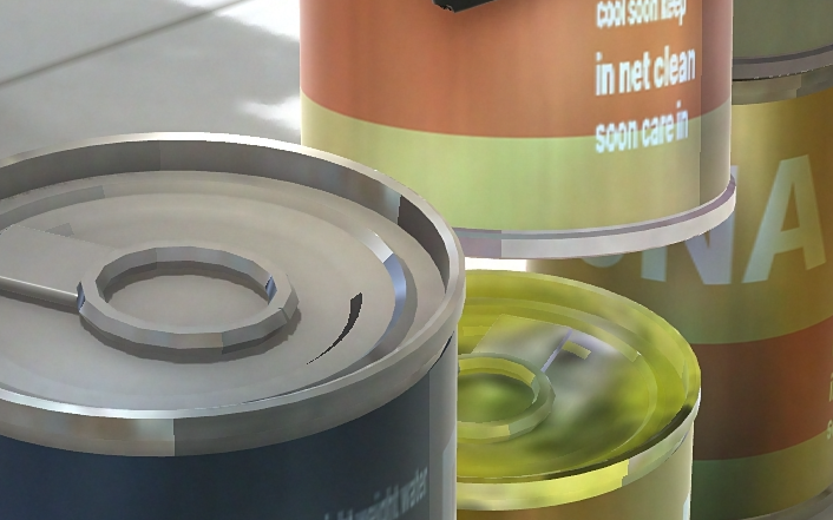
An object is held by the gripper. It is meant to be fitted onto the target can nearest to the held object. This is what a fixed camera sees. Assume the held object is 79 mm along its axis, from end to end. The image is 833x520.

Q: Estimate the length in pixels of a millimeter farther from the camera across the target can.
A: 4.0
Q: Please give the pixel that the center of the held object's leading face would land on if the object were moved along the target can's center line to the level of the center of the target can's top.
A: (511, 368)
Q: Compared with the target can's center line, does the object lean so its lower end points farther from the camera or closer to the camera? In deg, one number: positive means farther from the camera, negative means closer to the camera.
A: -12
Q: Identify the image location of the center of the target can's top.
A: (485, 369)
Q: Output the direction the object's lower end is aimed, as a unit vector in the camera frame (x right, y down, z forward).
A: [-0.01, 0.96, 0.27]
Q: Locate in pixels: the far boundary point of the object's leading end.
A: (515, 143)
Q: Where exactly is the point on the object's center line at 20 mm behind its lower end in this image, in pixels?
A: (517, 39)
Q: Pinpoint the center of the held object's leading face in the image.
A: (515, 199)
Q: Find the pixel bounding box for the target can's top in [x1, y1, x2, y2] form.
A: [271, 267, 700, 482]
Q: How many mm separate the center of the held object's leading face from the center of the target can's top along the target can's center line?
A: 24 mm
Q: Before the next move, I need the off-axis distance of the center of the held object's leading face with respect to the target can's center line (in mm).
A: 3 mm
